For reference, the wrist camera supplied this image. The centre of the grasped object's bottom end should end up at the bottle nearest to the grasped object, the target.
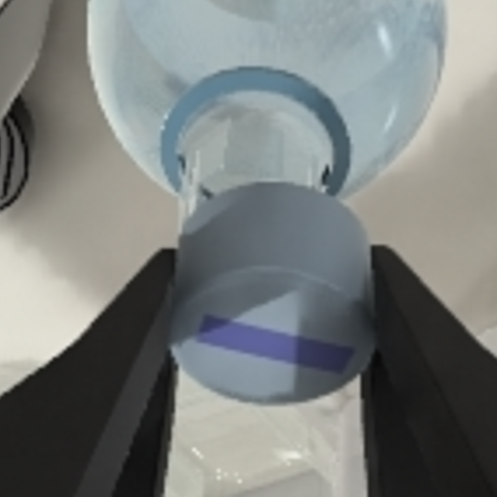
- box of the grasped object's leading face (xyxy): [177, 181, 371, 323]
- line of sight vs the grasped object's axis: 42.9°
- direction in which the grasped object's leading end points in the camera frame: [0.00, -0.49, 0.87]
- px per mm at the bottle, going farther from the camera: 5.1

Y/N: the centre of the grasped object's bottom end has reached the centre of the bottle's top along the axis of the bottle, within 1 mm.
no
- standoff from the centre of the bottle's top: 5 mm
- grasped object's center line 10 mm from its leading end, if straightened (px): (271, 306)
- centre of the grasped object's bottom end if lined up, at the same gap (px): (246, 249)
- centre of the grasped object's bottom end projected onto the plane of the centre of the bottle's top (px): (275, 234)

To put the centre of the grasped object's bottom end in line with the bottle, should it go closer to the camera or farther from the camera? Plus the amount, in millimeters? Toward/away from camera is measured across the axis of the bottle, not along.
1 mm closer

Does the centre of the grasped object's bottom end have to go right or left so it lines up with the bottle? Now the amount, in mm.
4 mm left
